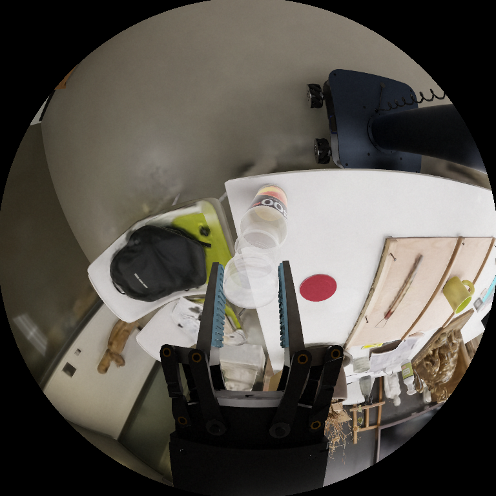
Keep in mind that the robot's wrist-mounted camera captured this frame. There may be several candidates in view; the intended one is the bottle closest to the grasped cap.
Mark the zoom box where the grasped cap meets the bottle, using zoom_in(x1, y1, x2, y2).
zoom_in(210, 210, 310, 310)
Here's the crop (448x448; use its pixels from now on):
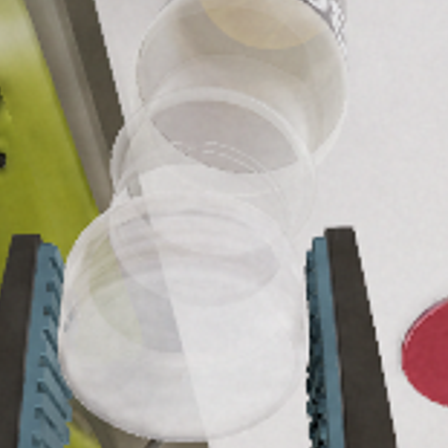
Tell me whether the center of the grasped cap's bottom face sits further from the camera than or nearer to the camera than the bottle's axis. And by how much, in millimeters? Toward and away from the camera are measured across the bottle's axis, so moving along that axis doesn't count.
further, 5.0 mm
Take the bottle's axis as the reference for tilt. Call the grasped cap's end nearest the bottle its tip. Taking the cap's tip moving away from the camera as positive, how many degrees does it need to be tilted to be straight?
-4°
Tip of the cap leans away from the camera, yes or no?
Yes
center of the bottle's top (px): (198, 230)
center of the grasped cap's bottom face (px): (184, 285)
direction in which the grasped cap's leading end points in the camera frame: [0.02, -0.52, 0.85]
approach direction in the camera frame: [0.21, -0.53, 0.82]
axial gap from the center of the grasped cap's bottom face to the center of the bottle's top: 10.0 mm
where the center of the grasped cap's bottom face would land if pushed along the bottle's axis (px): (195, 251)
